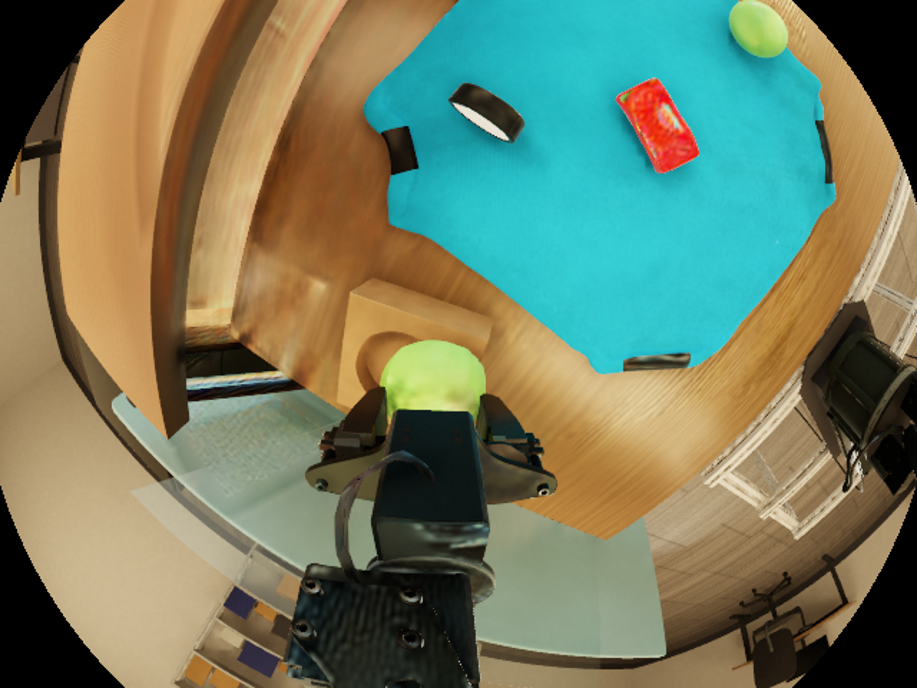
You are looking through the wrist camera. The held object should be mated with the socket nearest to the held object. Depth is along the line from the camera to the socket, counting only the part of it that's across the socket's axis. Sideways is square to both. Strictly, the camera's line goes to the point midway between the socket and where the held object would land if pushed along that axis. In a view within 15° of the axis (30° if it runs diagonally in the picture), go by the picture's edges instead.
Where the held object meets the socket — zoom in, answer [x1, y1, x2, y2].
[290, 220, 640, 570]
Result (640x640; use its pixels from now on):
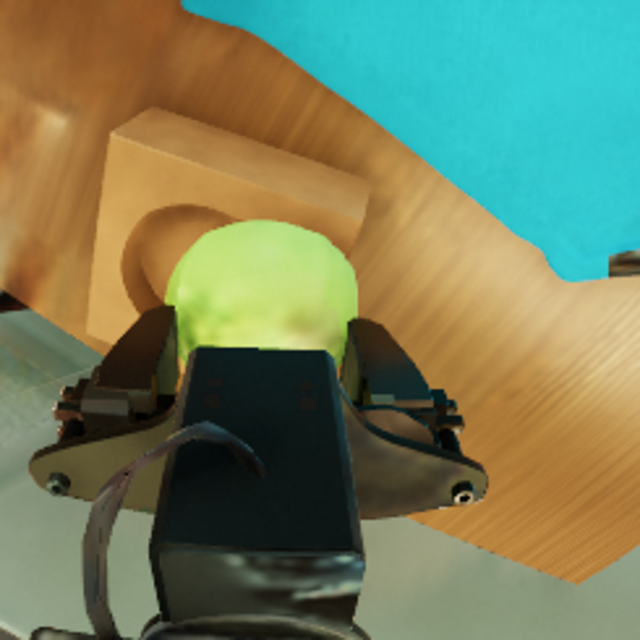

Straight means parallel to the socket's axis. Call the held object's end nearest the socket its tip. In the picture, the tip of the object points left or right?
left

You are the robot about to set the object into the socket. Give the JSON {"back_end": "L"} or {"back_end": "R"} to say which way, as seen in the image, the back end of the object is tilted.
{"back_end": "R"}

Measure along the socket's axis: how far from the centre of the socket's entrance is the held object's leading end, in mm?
15 mm

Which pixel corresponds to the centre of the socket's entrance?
(201, 287)

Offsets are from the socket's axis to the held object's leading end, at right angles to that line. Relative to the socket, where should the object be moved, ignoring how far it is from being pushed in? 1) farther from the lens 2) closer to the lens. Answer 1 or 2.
1

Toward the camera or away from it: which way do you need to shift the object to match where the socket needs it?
Away

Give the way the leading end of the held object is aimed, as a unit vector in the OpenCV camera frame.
[-0.06, -0.45, 0.89]

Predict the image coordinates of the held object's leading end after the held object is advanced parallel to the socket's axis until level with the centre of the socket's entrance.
(274, 283)

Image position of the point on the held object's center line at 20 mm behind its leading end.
(263, 345)

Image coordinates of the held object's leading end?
(263, 307)
